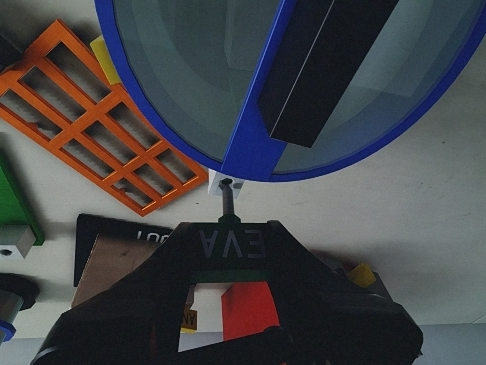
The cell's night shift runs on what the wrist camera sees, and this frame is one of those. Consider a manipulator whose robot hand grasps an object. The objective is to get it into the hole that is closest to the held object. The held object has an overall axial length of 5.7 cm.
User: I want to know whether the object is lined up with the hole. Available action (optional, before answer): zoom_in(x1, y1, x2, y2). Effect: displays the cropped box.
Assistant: zoom_in(170, 140, 270, 240)
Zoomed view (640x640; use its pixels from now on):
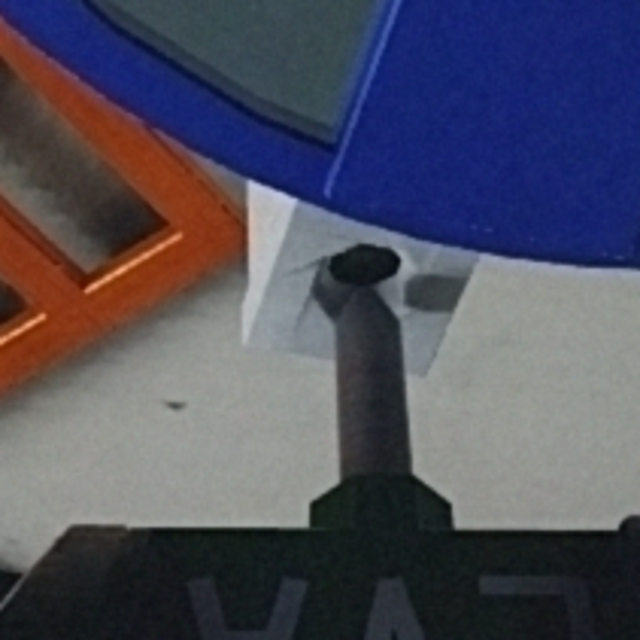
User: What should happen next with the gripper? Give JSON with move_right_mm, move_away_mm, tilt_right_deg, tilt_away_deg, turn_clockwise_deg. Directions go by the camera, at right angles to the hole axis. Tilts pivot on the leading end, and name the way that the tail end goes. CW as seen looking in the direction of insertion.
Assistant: {"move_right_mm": 0.3, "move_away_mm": -0.4, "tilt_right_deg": 2, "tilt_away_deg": 0, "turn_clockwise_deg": 0}
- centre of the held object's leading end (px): (365, 293)
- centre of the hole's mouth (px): (367, 284)
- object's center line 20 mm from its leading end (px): (374, 454)
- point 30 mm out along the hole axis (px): (394, 539)
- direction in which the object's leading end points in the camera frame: [-0.08, -0.64, 0.76]
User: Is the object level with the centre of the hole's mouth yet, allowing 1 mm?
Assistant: yes
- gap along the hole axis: 0.7 mm
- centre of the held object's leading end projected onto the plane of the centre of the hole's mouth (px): (365, 288)
